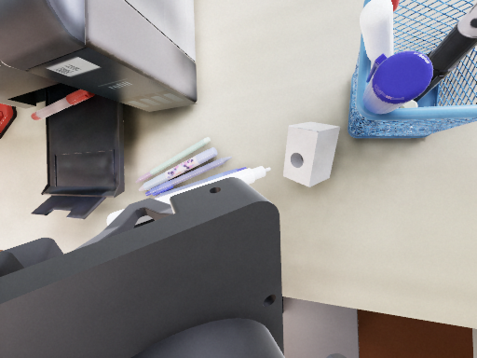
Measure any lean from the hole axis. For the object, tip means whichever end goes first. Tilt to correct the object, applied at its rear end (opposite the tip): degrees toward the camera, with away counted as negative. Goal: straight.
14°
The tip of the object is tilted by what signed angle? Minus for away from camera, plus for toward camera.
+14°
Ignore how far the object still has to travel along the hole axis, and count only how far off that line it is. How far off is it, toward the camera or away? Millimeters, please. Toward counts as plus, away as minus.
-7.4 mm
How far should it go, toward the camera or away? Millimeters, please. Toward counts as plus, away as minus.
+7.4 mm
